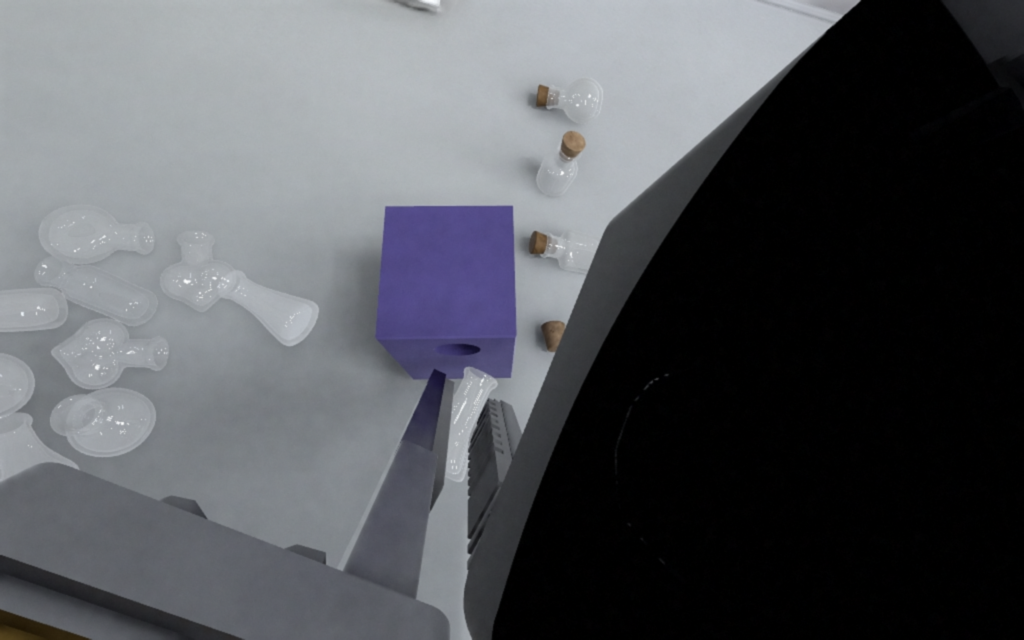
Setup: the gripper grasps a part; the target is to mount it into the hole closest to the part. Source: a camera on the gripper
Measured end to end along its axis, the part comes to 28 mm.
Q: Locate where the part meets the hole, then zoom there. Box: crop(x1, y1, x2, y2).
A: crop(380, 320, 550, 490)
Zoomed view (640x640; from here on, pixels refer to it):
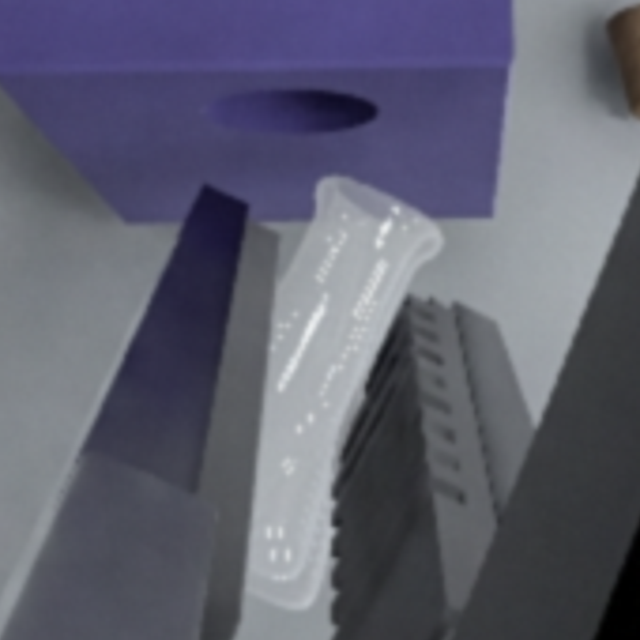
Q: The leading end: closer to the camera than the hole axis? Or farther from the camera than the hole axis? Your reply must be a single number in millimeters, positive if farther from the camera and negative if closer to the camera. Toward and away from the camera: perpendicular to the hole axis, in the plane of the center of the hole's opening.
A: 10
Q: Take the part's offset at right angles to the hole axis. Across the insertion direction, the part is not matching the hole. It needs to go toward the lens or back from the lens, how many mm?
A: Toward the lens, 10 mm.
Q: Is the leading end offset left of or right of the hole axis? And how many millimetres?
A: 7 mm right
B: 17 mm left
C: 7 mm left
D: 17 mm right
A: A
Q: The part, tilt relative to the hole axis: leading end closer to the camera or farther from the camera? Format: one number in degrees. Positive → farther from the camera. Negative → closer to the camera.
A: 3
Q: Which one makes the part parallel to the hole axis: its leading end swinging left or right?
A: left
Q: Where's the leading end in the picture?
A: [384, 206]
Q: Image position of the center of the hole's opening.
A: [291, 112]
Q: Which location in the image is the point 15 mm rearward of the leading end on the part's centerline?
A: [291, 391]
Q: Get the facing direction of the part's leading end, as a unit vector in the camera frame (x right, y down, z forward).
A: [0.42, -0.83, 0.37]
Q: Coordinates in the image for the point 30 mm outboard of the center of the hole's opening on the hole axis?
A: [283, 567]
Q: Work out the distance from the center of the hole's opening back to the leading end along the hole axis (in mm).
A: 5 mm
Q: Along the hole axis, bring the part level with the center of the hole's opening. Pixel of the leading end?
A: [384, 146]
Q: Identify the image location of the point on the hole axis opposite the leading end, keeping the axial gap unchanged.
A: [290, 177]
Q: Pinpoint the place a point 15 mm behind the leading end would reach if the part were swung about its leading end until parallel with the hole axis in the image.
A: [384, 413]
